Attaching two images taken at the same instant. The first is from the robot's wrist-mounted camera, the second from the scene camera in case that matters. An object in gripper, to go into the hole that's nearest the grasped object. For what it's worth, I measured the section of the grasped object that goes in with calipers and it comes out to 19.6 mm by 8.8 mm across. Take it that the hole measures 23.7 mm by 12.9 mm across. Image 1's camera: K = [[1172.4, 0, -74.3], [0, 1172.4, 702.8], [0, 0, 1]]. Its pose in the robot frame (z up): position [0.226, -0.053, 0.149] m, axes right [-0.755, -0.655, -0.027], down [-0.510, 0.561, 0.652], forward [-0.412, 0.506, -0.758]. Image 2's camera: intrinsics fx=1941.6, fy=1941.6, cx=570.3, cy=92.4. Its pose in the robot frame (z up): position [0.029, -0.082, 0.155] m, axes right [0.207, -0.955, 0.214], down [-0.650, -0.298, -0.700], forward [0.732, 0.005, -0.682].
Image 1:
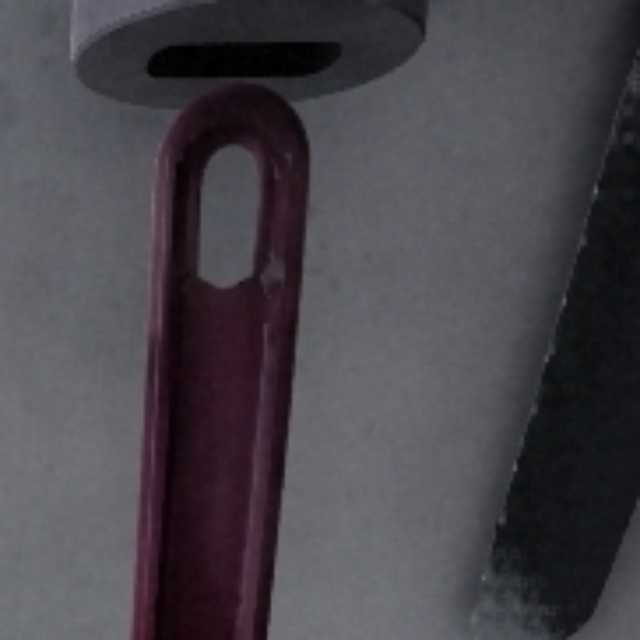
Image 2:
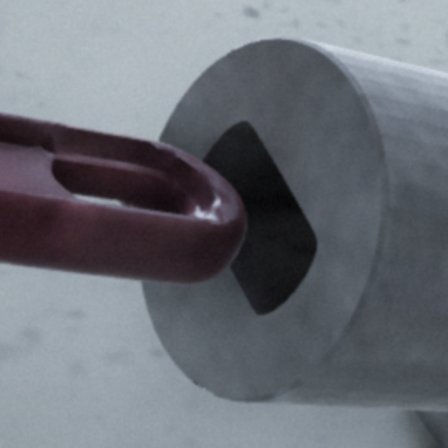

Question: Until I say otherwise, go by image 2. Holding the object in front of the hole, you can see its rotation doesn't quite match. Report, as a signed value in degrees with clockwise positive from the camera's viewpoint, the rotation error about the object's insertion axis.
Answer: -8 degrees
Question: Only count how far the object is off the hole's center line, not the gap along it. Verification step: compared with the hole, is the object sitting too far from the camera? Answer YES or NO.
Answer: YES
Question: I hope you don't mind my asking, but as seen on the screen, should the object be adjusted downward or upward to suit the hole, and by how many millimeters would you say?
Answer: Upward, 1 mm
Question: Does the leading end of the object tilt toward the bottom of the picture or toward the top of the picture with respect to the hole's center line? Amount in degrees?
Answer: 1 degree down
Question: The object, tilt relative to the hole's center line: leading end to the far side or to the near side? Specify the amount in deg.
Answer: 0 degrees
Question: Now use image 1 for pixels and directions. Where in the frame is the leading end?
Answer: [236, 85]
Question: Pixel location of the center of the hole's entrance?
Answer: [242, 60]
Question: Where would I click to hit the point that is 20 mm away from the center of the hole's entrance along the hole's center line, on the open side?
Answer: [234, 229]
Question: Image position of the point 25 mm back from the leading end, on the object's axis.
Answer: [224, 290]
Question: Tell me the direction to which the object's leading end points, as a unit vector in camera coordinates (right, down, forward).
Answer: [0.02, -0.98, -0.19]
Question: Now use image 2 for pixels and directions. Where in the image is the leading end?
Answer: [228, 222]
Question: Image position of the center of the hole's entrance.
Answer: [252, 216]
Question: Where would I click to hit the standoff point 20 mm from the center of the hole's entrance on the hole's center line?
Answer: [112, 196]
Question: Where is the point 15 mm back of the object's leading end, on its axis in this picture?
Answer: [123, 206]
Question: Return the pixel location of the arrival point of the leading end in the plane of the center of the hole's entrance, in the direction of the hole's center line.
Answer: [244, 225]
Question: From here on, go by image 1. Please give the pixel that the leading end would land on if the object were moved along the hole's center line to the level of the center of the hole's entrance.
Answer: [237, 65]
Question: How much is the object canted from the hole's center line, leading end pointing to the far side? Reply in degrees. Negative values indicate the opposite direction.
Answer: +1
